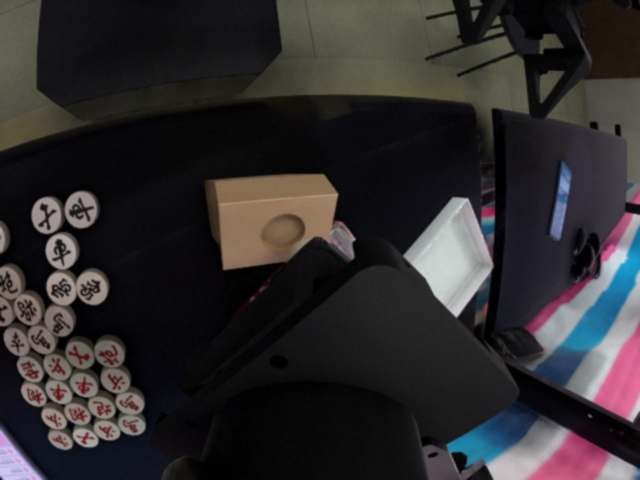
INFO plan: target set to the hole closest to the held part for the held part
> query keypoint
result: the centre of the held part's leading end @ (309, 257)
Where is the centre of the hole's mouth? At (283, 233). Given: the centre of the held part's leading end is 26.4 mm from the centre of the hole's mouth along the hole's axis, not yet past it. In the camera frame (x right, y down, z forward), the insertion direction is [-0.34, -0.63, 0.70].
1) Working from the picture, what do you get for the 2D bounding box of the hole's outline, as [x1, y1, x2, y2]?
[260, 214, 305, 251]

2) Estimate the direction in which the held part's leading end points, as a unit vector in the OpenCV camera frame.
[-0.18, -0.55, 0.81]

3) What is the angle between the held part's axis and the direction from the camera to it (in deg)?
38°

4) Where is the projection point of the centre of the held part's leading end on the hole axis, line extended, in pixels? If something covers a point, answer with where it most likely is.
(295, 263)

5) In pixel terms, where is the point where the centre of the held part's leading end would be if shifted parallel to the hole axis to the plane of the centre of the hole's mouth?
(295, 227)

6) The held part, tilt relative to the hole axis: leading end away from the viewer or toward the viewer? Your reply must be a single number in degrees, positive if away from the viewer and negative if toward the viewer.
10

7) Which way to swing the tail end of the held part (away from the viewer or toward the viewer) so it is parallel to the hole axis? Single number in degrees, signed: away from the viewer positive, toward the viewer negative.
10

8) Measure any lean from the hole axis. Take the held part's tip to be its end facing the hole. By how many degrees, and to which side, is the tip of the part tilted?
7° to the right

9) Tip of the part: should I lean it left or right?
Left.

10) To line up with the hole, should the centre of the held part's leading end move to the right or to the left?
Left

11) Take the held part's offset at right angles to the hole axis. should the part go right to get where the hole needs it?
no
